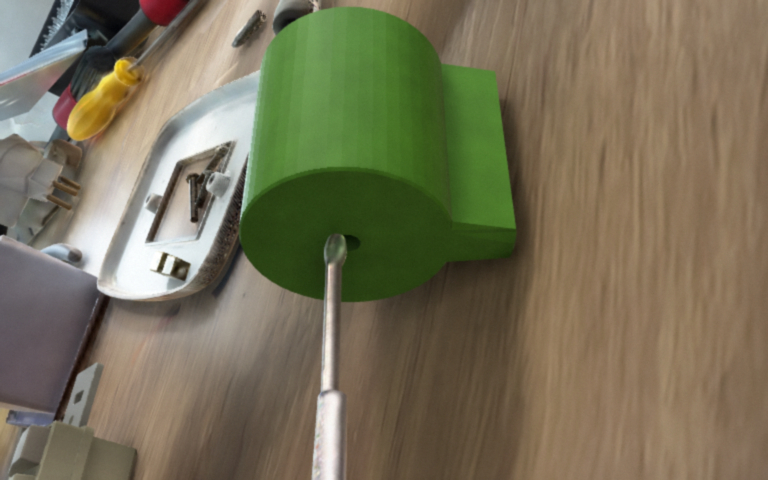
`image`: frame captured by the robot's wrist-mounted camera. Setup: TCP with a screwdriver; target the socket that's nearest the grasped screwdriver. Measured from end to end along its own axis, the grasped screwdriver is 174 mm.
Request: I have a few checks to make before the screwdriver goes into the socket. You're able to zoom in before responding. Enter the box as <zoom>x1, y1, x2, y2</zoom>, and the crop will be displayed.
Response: <zoom>190, 170, 400, 380</zoom>
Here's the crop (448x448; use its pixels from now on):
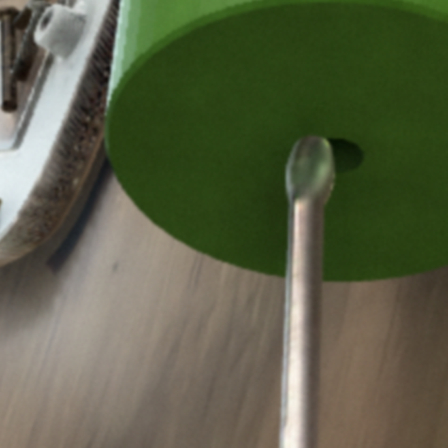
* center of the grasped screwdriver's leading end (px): (312, 146)
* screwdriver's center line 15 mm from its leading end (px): (306, 285)
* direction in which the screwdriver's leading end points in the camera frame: [0.00, -0.75, 0.66]
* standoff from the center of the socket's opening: 1 mm
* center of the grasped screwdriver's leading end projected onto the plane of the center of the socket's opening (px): (312, 137)
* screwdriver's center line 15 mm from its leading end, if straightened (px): (306, 290)

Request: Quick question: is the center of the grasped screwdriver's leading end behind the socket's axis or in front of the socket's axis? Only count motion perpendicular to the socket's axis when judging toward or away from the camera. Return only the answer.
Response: in front

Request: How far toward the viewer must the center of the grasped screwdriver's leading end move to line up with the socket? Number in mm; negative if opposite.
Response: -2

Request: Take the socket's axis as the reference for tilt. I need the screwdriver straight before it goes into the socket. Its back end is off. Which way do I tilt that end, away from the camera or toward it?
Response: Away from the camera.

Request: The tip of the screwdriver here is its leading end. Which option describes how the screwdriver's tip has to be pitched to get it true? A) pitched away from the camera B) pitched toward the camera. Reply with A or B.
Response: B
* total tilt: 2.8°
